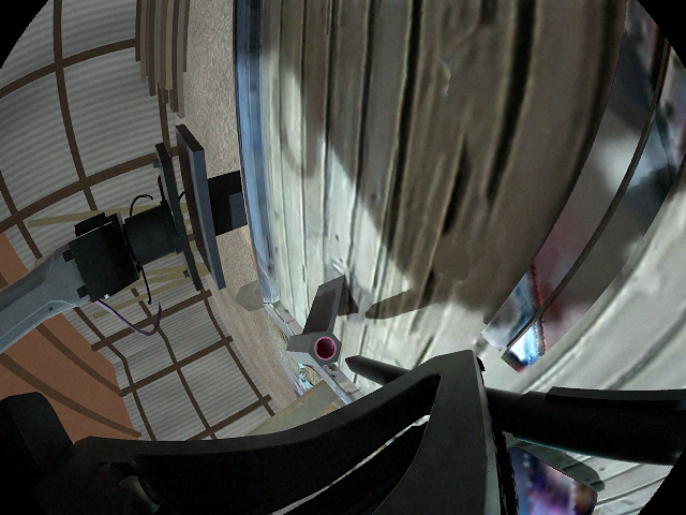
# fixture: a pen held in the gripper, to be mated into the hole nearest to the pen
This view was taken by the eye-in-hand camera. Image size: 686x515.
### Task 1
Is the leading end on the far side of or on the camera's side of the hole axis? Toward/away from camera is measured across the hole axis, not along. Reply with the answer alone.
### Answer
Far side

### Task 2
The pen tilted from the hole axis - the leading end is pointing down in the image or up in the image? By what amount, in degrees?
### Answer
6 degrees up

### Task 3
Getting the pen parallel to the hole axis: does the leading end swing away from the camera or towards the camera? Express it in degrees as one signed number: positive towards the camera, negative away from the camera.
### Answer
+9
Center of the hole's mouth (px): [325, 348]
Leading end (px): [345, 359]
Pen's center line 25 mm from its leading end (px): [368, 368]
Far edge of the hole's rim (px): [334, 348]
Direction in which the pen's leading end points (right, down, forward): [-0.33, 0.21, 0.92]
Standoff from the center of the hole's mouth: 1.2 mm
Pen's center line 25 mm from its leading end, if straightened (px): [377, 361]
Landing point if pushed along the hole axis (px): [344, 359]
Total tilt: 11 degrees
